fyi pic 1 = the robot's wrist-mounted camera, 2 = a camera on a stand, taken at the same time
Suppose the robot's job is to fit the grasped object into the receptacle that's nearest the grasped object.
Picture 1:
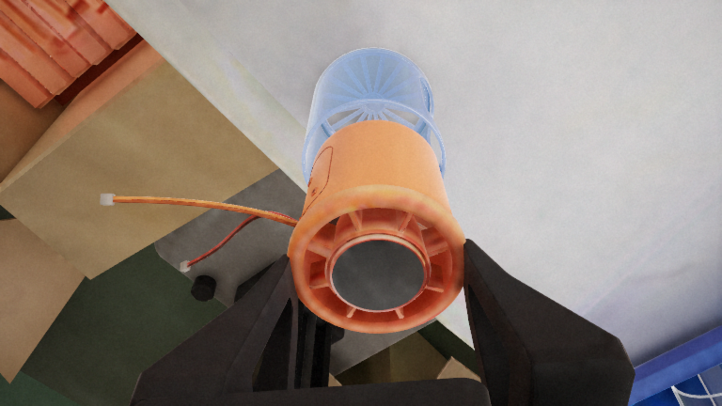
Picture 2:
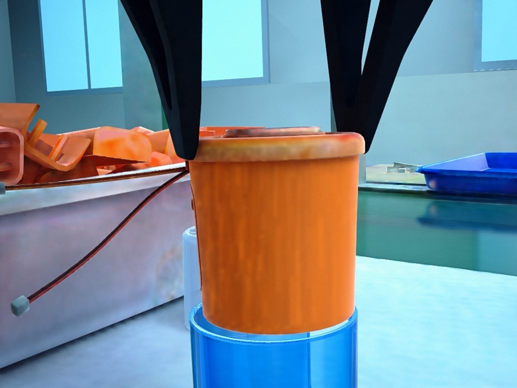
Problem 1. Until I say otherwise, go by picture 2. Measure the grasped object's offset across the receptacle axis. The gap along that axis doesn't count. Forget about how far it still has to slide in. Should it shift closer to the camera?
No

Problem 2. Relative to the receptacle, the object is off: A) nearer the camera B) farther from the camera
A

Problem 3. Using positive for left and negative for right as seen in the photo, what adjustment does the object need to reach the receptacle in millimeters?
+1.8 mm

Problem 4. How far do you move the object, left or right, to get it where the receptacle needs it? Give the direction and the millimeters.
1.8 mm left
